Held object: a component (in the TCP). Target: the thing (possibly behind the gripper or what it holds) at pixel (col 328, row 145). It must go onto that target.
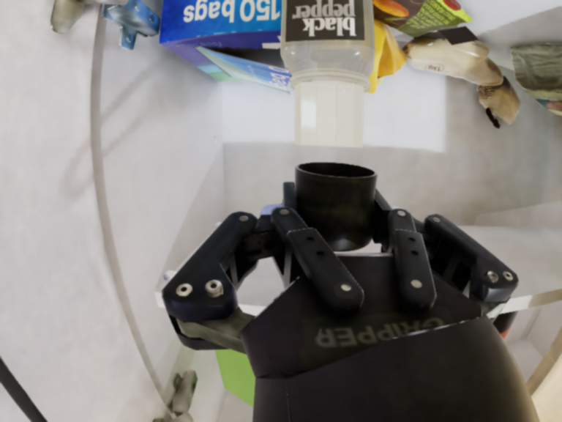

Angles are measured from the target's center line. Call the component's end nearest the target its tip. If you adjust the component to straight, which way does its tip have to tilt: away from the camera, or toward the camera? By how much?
Away from the camera, 3.4 degrees
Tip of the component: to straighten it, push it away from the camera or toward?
Away
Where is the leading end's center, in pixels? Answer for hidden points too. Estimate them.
[336, 168]
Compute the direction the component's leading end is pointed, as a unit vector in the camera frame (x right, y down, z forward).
[0.01, -0.94, -0.34]
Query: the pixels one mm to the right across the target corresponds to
1.6
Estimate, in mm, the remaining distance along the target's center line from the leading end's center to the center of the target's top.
12.4 mm
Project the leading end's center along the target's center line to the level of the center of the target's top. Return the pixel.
[337, 146]
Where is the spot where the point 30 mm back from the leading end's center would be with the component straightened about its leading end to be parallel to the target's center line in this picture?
[333, 219]
